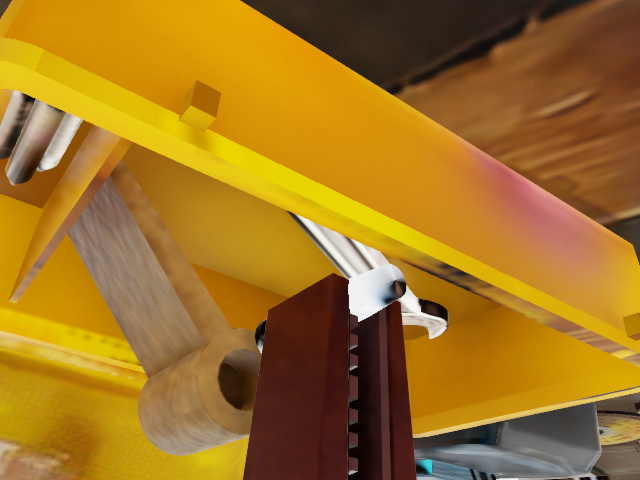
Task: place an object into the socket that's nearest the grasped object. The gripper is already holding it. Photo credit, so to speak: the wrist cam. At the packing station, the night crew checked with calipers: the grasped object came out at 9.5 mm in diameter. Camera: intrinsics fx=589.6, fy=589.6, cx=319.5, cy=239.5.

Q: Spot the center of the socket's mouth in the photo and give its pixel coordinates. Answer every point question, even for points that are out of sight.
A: [246, 379]
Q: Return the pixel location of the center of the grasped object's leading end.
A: [272, 339]
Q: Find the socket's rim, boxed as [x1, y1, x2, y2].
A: [217, 348, 273, 411]
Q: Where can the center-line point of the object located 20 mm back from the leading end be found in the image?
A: [329, 312]
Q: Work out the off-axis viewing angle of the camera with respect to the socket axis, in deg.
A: 32
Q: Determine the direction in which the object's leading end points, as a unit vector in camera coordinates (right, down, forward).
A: [-0.63, 0.39, 0.67]
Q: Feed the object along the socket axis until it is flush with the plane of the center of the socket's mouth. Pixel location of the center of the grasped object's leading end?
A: [247, 352]
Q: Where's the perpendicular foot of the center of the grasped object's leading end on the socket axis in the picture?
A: [272, 367]
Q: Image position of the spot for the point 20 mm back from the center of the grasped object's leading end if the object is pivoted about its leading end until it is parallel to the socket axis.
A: [324, 312]
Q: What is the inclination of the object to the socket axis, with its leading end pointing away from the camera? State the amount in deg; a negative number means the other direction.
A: -4
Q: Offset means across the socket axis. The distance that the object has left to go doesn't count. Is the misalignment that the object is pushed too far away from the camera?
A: Yes
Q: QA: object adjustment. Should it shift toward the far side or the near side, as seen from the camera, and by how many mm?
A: Near side, 3.3 mm
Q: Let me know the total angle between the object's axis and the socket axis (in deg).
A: 4
